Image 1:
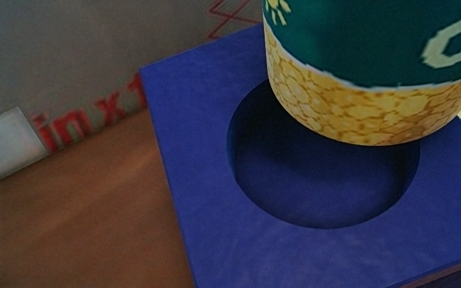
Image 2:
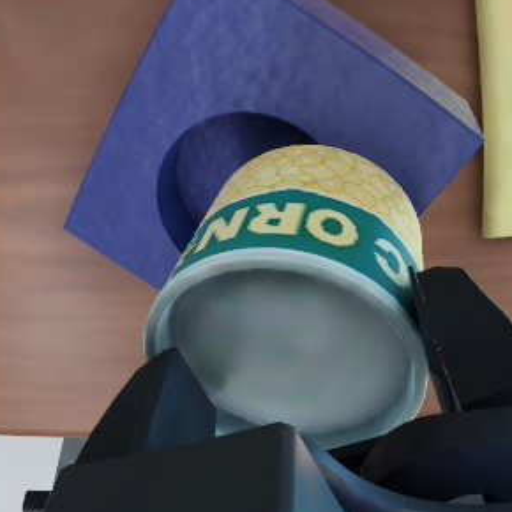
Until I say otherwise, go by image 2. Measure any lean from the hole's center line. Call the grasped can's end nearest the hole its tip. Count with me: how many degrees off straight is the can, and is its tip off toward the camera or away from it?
2 degrees, toward the camera.
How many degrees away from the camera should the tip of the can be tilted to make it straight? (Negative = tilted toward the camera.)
2°
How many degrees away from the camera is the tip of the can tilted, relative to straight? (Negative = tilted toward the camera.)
-2°
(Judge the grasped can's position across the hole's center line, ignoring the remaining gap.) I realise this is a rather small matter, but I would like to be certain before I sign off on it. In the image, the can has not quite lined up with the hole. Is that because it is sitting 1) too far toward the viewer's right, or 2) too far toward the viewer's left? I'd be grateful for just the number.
1
